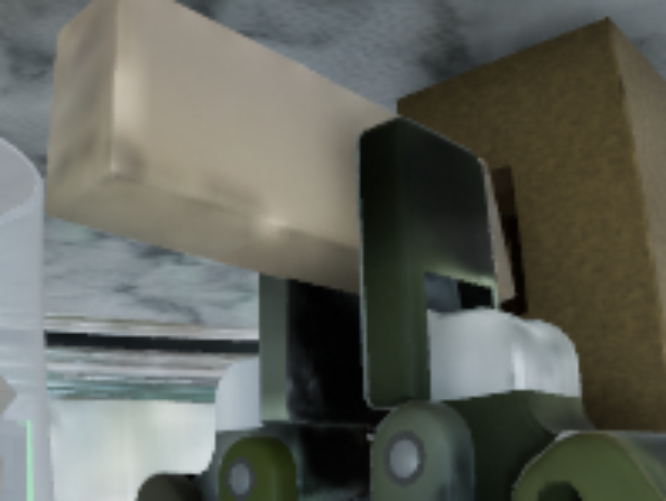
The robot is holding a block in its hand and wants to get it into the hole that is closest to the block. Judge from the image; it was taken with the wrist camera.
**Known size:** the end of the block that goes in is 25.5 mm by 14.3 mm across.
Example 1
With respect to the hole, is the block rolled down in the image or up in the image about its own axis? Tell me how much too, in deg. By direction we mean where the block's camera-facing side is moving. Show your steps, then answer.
Across its leading end, its midline runs from (455, 174) to (482, 310)
Matched to the hole, that would run from (462, 171) to (474, 312)
So it's rolled about 7° up in the image
Answer: up, 7°
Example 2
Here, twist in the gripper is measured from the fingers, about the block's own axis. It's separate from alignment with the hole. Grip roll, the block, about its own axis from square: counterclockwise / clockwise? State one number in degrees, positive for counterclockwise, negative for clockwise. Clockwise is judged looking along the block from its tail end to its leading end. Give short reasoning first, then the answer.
Across its leading end, its midline runs from (455, 174) to (482, 310)
Square in the fingers, that would run from (461, 172) to (475, 312)
So it's rolled about 6° counterclockwise
Answer: 6
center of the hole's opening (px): (480, 246)
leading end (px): (468, 240)
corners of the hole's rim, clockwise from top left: (436, 185), (510, 161), (528, 313), (448, 329)
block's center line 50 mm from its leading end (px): (249, 157)
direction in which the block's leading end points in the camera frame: [0.65, 0.26, 0.72]
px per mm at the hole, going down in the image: 5.8
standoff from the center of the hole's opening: 1.5 mm
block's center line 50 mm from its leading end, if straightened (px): (255, 159)
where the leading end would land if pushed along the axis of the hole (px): (473, 242)
